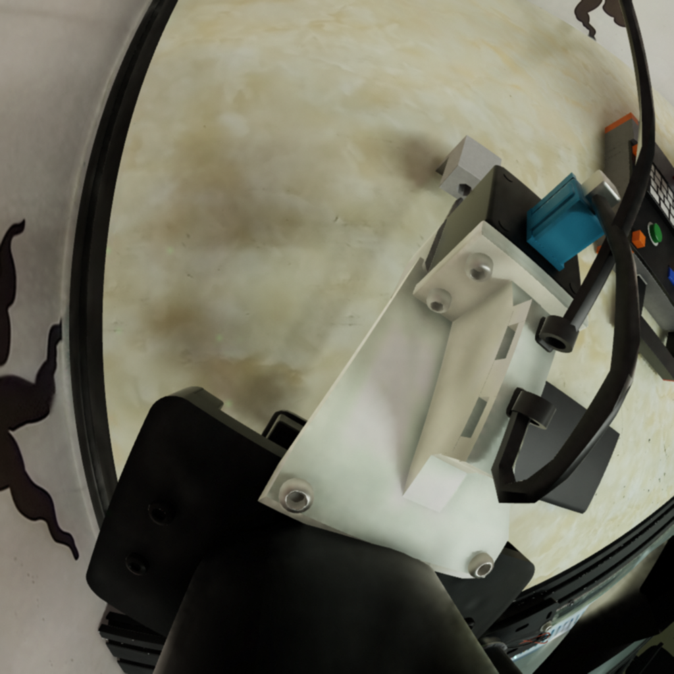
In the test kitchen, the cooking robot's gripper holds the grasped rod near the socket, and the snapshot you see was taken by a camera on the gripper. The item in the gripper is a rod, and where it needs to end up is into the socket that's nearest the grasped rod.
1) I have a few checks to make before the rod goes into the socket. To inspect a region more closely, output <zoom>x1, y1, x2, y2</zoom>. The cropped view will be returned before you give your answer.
<zoom>420, 140, 520, 240</zoom>
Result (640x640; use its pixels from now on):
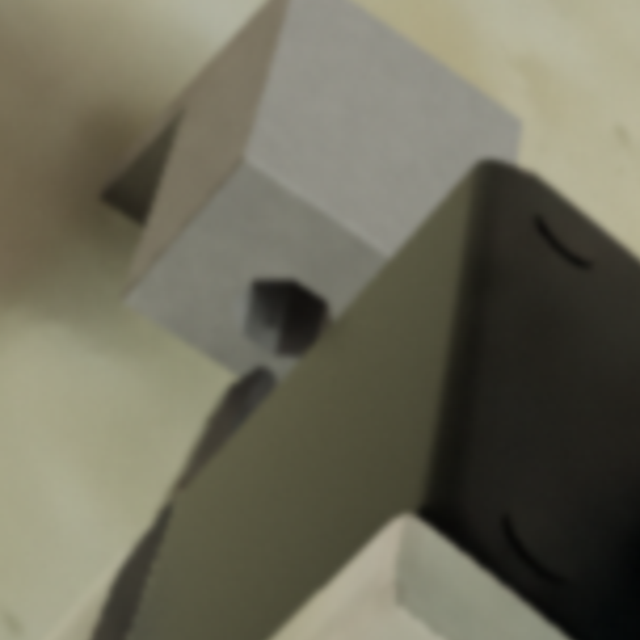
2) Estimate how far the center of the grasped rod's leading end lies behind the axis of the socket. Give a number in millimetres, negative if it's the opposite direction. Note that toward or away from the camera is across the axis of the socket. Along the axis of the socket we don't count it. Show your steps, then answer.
Leading end at (267, 372), socket at (284, 318)
Gap along the axis ≈ 5.0 mm
Pushed straight in, it lands at (276, 336)
Its miss has a component of 19.3 px away from the viewer
Scale that way ≈ 8.58 px/mm
Offset = 19.3 / 8.58 = 2.2 mm
Answer: 2.2
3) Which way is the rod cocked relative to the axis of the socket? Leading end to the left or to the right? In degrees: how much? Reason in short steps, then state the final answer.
Leading end at (267, 372)
10 mm back along its center line: (222, 458)
If it were straight, that would be at (245, 449)
The difference has a component of 20.7 px to the left
At about 12.2 px/mm, that's 20.7 / 12.2 = 1.7 mm
Its back end leans asin(1.7 / 10) = 10° that way, so its leading end points to the right
Answer: Right, 10°
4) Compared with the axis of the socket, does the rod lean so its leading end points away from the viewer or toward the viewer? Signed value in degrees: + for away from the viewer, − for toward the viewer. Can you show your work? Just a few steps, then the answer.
If it were straight, the rod would be seen about 42° from end-on
It's seen about 56° from end-on
Its back end leans 56 - 42 = 14° away from the viewer, so its leading end points toward the viewer
Answer: -14
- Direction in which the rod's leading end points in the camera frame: [0.51, -0.86, 0.05]
